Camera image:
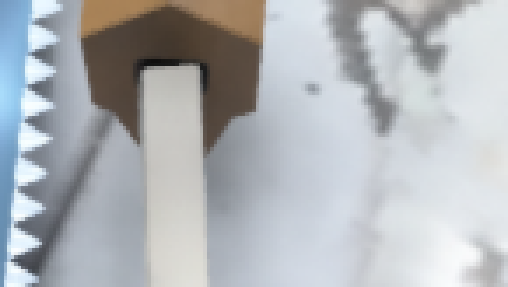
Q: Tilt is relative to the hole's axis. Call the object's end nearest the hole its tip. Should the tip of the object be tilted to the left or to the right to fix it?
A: The tip should be tilted to the right.
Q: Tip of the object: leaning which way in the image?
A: Left
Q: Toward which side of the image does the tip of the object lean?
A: Left
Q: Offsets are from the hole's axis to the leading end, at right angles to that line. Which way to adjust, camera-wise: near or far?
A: Far.
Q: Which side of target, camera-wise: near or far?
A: Near.
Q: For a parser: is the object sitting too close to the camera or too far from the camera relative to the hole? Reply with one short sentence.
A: It is too close to the camera.
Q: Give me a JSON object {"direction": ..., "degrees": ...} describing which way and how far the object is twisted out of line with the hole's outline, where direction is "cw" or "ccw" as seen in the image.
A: {"direction": "cw", "degrees": 8}
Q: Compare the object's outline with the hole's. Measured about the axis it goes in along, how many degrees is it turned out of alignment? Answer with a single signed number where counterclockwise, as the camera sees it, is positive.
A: -8 degrees
